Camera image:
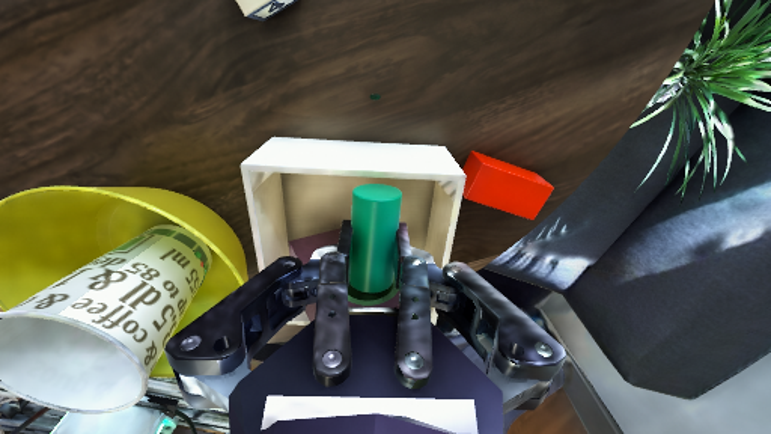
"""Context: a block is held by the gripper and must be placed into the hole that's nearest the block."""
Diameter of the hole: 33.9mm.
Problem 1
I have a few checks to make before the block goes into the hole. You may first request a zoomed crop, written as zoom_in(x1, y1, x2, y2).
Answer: zoom_in(280, 160, 440, 320)
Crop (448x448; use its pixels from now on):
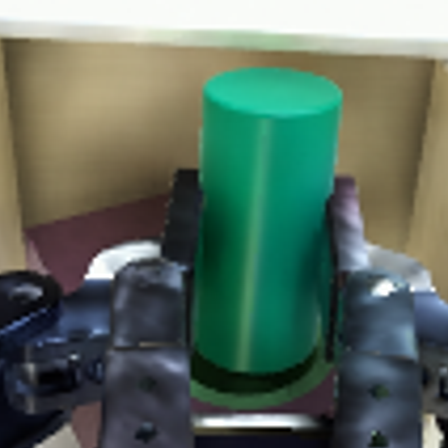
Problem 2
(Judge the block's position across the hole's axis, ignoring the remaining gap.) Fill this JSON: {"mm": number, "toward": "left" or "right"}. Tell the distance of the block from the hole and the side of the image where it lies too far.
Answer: {"mm": 1.9, "toward": "right"}
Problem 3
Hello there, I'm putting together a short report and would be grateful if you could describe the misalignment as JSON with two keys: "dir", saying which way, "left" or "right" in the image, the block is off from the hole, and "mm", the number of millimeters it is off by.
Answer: {"dir": "right", "mm": 1.9}
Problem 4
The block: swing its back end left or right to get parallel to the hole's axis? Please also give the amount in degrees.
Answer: 0°
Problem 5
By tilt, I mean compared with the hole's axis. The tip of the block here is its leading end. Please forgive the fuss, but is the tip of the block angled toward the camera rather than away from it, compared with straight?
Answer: Yes
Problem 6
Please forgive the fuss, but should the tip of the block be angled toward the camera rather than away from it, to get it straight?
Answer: No
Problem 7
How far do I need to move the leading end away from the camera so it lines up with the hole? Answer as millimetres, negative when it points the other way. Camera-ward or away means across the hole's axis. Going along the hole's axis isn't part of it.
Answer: -0.3
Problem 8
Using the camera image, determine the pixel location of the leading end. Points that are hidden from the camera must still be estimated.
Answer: (255, 336)
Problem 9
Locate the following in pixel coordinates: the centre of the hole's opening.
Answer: (246, 342)
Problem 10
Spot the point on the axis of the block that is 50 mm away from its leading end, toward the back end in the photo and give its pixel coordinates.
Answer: (265, 136)
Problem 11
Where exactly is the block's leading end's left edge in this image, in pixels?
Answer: (192, 334)
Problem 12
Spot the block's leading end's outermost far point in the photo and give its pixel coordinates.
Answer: (256, 302)
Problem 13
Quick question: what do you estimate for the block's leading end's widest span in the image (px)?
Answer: 124 px
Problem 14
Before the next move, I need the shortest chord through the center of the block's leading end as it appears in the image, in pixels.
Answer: 74 px
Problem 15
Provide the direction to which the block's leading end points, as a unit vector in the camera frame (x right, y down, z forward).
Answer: [-0.06, 0.91, 0.40]
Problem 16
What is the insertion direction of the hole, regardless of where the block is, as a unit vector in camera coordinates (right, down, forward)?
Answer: [-0.06, 0.87, 0.48]
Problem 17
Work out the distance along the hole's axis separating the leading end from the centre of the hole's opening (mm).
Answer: 1.6 mm
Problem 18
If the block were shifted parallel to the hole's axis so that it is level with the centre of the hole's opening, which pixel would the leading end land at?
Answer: (254, 342)
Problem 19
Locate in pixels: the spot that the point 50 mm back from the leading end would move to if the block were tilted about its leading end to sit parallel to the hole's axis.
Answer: (264, 146)
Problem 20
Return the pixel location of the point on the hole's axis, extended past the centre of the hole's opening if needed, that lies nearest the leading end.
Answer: (247, 337)
